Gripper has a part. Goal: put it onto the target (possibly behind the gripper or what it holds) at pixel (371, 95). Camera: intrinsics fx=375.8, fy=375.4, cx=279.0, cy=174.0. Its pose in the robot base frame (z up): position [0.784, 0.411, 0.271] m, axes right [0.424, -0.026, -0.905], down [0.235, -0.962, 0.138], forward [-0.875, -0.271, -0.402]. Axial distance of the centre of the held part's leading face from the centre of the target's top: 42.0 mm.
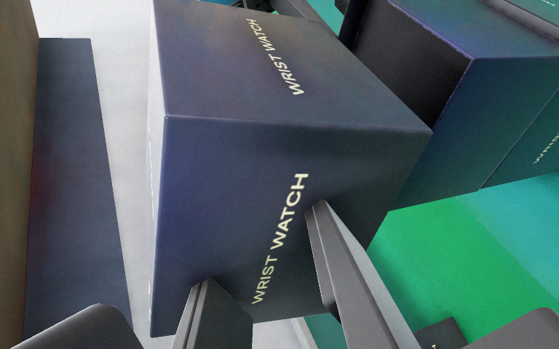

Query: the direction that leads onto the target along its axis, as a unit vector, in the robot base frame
[0.00, 0.00, -1.00]
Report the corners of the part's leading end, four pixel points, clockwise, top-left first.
(319, 20), (435, 132), (331, 313), (273, 175)
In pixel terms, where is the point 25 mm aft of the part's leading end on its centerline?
(272, 160)
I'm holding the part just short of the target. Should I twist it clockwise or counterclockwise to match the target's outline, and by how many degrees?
Clockwise, 4 degrees.
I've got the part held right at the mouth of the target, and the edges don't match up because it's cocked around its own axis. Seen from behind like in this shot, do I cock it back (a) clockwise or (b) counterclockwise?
a
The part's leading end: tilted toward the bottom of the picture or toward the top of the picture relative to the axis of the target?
down
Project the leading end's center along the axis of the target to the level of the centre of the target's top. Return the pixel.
(399, 151)
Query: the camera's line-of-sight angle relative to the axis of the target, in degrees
52
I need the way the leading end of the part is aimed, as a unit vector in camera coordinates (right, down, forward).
[0.93, 0.01, 0.36]
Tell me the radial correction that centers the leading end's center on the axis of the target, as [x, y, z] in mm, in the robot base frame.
[-23.1, 25.5, 0.0]
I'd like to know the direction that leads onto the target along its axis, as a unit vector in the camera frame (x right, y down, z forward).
[0.91, -0.14, 0.40]
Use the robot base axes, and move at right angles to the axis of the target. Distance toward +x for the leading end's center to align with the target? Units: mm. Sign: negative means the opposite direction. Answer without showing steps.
-23
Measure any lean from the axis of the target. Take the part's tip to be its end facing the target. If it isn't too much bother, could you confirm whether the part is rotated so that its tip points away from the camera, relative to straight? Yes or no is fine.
No
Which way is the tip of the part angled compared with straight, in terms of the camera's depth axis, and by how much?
Toward the camera, 3°
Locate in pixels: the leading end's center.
(325, 161)
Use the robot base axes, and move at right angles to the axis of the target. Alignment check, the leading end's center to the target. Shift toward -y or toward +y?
+y
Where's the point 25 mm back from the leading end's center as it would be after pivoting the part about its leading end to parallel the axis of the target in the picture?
(273, 169)
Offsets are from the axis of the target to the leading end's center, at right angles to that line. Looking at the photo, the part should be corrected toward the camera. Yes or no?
No
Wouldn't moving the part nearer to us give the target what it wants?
No
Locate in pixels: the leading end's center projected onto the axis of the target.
(299, 100)
